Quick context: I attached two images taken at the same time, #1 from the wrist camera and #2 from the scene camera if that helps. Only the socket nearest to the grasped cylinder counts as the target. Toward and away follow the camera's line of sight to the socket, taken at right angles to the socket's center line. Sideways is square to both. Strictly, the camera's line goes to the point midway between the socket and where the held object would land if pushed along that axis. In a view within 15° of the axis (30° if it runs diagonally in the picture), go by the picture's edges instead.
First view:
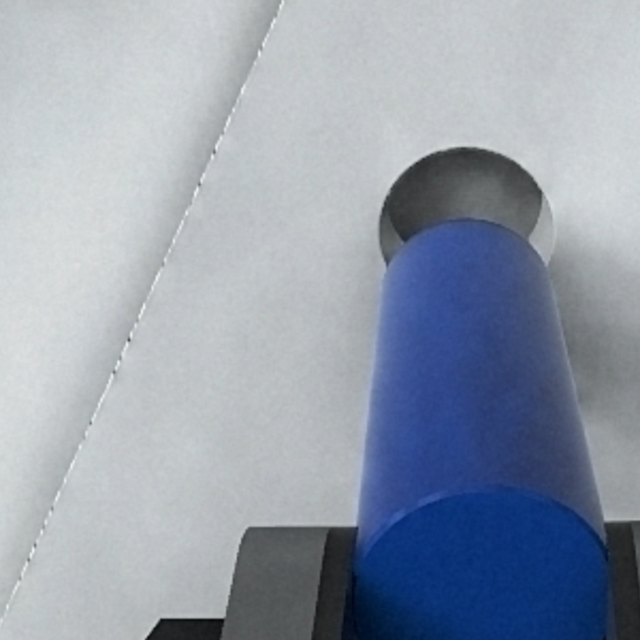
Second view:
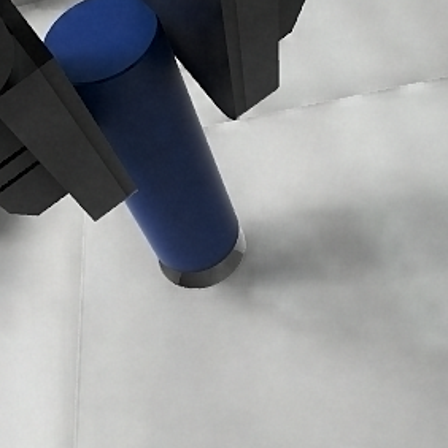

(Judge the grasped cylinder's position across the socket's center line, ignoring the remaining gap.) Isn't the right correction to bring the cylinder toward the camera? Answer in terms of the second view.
No
